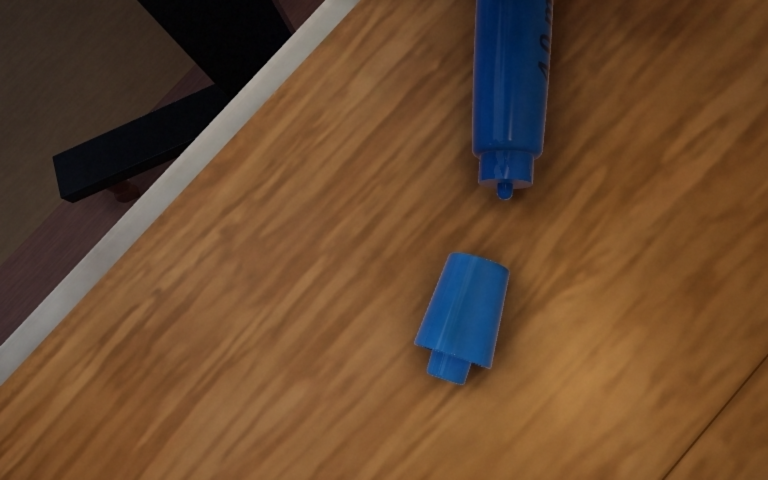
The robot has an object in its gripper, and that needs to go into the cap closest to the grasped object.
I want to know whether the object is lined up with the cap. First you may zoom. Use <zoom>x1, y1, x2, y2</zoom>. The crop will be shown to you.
<zoom>320, 30, 620, 330</zoom>
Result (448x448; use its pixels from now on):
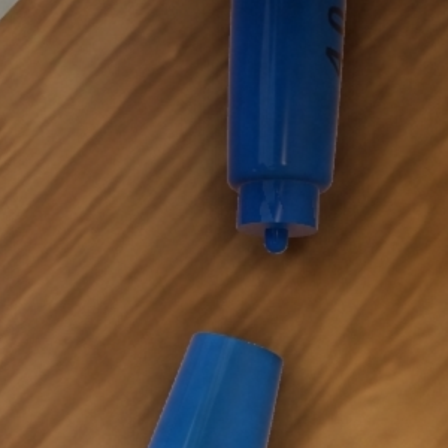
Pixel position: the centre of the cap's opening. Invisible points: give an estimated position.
(238, 347)
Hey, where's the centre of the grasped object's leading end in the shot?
(275, 253)
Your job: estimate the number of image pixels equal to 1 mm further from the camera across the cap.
1.2
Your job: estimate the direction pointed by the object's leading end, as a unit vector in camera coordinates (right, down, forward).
[-0.07, 0.99, -0.09]
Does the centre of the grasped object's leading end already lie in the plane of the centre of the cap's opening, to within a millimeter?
No
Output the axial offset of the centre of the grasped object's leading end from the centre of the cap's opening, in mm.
15.4
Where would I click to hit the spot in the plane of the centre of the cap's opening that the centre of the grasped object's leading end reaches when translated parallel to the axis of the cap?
(247, 348)
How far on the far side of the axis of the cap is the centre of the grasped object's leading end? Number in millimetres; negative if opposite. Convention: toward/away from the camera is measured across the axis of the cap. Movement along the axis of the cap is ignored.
-1.8
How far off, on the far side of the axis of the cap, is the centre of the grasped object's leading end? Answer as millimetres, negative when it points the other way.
-1.8
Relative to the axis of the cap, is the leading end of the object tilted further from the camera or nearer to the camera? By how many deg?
7.1 degrees further
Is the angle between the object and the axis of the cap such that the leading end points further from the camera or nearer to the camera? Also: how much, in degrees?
7.1 degrees further
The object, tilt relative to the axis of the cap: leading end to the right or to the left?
Right
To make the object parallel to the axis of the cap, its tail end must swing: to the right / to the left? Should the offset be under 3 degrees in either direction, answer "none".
Right
